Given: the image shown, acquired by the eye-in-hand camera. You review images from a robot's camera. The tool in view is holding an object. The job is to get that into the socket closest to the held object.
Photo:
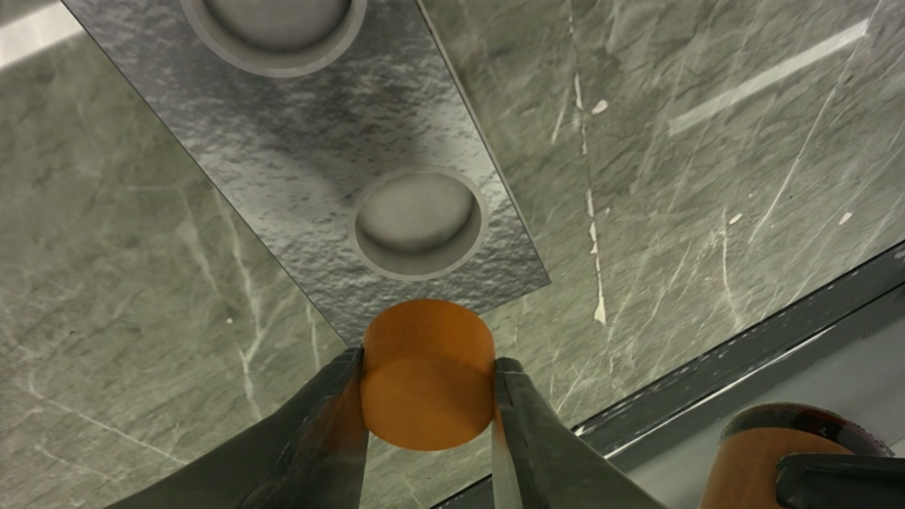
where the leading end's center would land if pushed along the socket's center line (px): (409, 251)
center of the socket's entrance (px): (419, 226)
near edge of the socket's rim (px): (408, 172)
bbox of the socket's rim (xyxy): [355, 171, 481, 275]

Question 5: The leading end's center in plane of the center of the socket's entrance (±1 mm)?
no

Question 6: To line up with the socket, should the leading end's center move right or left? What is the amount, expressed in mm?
right, 3.6 mm

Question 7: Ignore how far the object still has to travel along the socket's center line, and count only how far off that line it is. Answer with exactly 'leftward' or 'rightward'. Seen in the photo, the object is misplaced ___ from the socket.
leftward
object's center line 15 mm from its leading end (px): (426, 404)

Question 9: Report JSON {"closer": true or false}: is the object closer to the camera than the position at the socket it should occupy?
{"closer": false}

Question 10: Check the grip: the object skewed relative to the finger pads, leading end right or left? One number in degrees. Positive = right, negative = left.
-1
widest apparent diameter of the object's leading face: 133 px
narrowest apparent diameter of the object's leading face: 100 px

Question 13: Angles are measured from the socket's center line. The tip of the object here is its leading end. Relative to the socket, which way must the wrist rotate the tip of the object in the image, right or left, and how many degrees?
Left, 8 degrees

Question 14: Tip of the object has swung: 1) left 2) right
2

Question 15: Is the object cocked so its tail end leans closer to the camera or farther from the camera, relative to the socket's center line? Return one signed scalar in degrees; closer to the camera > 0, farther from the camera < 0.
+5

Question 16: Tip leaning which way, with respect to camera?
Away from the camera.
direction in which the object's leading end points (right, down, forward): [-0.01, -0.56, 0.83]
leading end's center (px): (428, 352)
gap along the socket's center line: 35.1 mm
